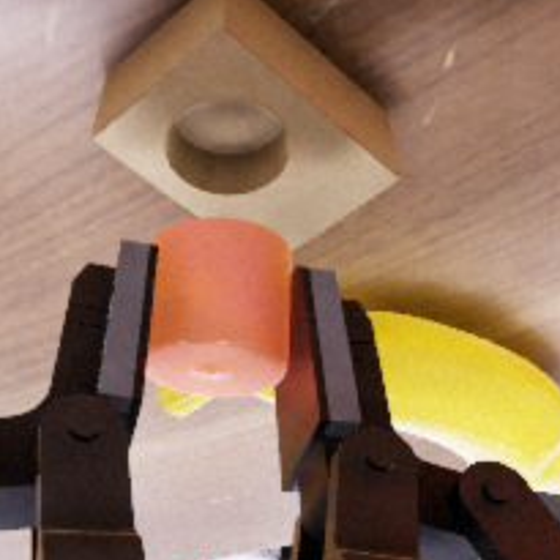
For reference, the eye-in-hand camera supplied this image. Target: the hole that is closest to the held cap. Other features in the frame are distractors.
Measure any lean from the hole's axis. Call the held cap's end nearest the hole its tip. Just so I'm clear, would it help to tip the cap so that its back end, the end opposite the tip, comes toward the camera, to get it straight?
Yes
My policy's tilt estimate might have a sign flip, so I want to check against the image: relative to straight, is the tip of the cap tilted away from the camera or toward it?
The tip is tilted toward the camera.
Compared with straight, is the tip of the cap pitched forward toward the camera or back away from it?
The tip is pitched forward toward the camera.
